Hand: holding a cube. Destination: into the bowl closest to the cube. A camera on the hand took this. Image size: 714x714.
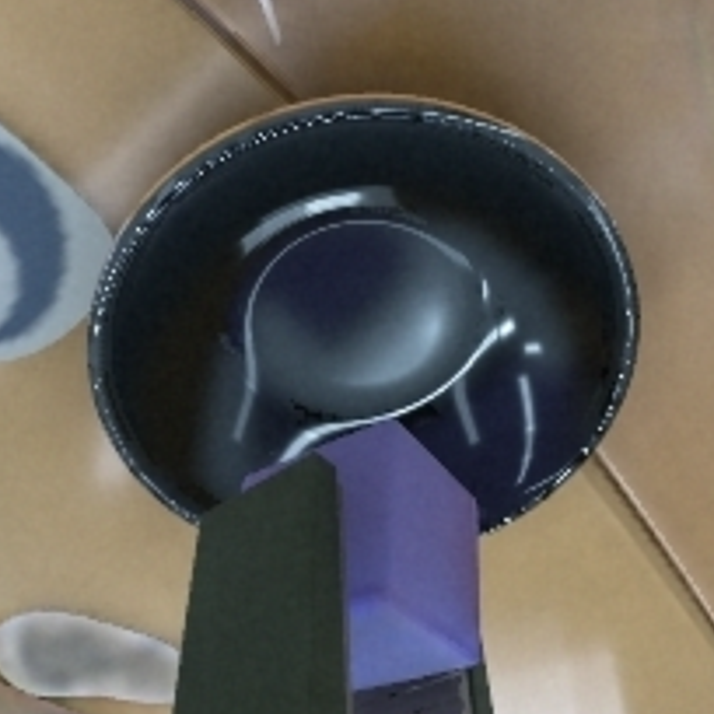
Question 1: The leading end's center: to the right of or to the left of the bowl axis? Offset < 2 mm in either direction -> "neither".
left

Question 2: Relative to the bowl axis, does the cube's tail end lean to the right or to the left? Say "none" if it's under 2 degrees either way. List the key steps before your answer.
Leading end at (364, 488)
20 mm back along its center line: (357, 596)
If it were straight, that would be at (377, 583)
The difference has a component of 22.1 px to the left
At about 6.58 px/mm, that's 22.1 / 6.58 = 3.4 mm
Its tail end leans asin(3.4 / 20) = 10° that way, so its leading end points to the right
So: left

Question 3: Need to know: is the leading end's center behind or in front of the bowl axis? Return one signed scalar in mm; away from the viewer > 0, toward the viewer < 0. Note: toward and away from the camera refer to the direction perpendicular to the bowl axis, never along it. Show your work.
Leading end at (364, 488), bowl at (373, 384)
Gap along the axis ≈ 16.2 mm
Pushed straight in, it lands at (355, 425)
Its miss has a component of 37.6 px away from the viewer
Scale that way ≈ 4.31 px/mm
Offset = 37.6 / 4.31 = 8.7 mm
So: 8.7

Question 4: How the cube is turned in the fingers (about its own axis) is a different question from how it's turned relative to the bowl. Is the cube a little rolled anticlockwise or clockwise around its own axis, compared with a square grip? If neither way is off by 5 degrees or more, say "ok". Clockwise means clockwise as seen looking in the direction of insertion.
ok

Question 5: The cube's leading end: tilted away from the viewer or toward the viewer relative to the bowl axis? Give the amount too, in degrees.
toward, 10 degrees

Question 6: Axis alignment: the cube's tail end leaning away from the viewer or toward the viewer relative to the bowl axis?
away

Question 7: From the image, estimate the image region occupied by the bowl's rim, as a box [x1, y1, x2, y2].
[104, 123, 624, 558]

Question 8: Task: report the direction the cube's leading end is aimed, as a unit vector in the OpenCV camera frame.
[0.08, -0.85, 0.53]

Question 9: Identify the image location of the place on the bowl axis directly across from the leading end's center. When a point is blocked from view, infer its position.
(384, 446)
